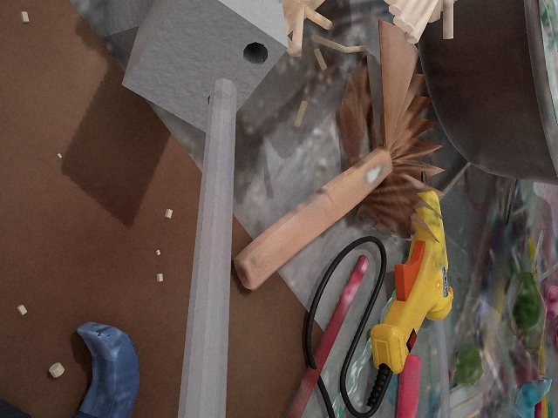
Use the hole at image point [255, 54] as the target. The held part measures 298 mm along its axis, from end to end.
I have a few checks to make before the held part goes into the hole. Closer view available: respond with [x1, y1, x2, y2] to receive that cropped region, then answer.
[120, 0, 350, 230]
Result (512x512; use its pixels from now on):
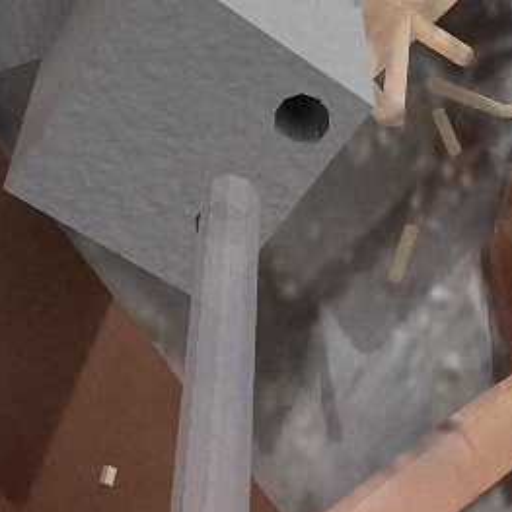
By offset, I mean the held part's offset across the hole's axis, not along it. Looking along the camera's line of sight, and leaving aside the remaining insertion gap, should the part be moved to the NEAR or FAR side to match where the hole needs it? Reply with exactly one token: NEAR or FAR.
FAR
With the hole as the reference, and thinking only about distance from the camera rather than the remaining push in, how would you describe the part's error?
Closer to the camera than the target
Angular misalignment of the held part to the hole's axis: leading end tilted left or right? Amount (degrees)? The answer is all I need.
1° right
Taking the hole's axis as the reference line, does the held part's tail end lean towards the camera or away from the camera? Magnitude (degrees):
0°
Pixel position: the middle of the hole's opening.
(302, 120)
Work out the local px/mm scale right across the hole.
7.1
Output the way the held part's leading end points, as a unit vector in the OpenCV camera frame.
[-0.04, -0.65, 0.76]
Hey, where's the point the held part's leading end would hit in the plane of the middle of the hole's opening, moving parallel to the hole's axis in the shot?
(235, 90)
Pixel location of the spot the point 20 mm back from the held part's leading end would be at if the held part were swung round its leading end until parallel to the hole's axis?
(227, 289)
